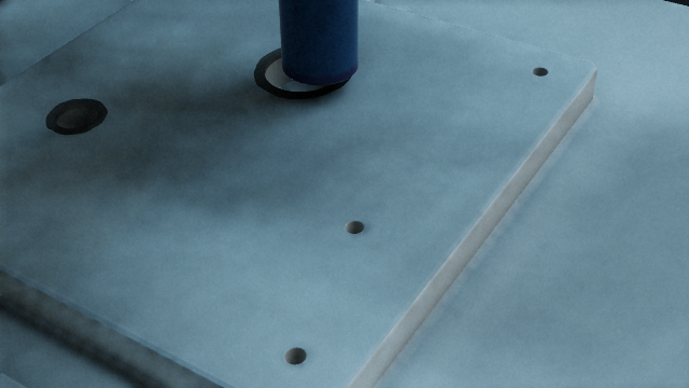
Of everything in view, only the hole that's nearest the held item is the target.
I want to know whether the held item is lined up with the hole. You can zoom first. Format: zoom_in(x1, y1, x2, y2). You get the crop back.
zoom_in(210, 0, 410, 200)
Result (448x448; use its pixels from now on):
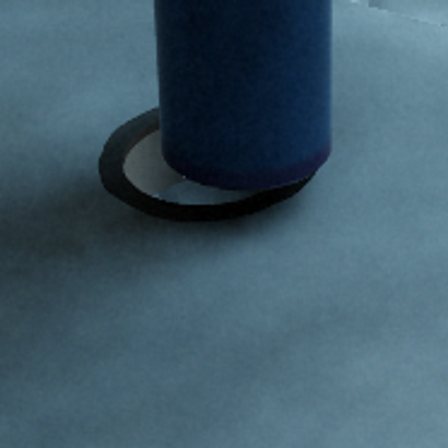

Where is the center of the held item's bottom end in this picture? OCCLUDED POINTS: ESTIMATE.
(246, 150)

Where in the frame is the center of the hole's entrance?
(209, 155)

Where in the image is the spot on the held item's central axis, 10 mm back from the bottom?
(244, 54)

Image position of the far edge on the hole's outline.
(206, 108)

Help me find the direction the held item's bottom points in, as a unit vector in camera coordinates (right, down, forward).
[0.01, 0.80, 0.60]

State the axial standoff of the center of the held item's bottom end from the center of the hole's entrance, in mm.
4.0

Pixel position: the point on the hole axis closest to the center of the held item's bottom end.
(206, 119)

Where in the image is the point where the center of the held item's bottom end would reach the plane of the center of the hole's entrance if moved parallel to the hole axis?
(249, 186)

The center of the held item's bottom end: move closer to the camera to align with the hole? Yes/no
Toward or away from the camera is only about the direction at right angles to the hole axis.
No

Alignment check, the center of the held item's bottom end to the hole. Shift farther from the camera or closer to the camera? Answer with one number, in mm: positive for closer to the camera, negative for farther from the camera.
-6.0

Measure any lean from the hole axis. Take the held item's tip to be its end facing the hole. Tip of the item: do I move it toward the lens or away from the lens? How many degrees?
Away from the lens, 3°

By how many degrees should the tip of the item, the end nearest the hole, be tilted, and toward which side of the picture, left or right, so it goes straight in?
3° to the right

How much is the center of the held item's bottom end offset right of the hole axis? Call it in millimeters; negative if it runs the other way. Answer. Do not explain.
3.6

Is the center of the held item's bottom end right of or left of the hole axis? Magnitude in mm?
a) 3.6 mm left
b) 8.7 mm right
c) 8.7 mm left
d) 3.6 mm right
d
